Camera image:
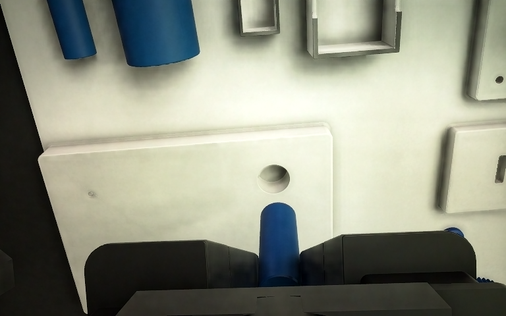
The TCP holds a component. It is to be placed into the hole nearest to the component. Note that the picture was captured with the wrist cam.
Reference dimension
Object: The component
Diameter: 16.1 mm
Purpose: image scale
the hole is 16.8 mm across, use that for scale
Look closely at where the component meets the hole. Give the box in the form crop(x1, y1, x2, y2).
crop(180, 116, 380, 316)
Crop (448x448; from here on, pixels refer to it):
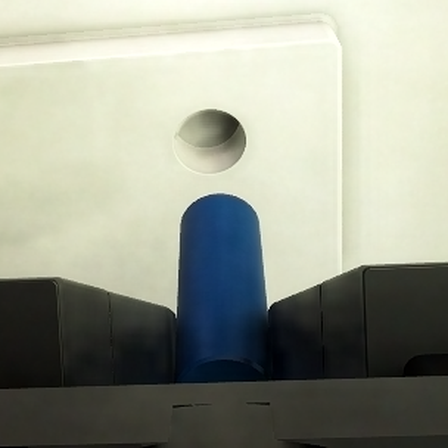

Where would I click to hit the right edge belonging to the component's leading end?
(259, 221)

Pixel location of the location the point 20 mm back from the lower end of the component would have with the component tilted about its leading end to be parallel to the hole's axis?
(228, 283)

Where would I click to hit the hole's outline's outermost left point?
(174, 147)

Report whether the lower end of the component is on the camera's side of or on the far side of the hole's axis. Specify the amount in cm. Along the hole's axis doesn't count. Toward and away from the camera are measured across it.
0.20 cm to the far side

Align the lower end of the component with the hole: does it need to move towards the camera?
Yes

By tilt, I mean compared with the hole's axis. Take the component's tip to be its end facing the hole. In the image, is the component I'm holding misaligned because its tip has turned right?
Yes

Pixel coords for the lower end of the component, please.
(219, 226)

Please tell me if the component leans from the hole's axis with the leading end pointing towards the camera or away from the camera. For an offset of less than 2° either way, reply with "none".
none

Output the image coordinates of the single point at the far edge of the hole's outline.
(214, 174)

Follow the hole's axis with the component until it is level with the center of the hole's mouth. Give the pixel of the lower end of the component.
(208, 150)

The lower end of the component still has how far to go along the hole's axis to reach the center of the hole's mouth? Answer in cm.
3.34 cm

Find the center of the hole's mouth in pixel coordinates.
(209, 142)
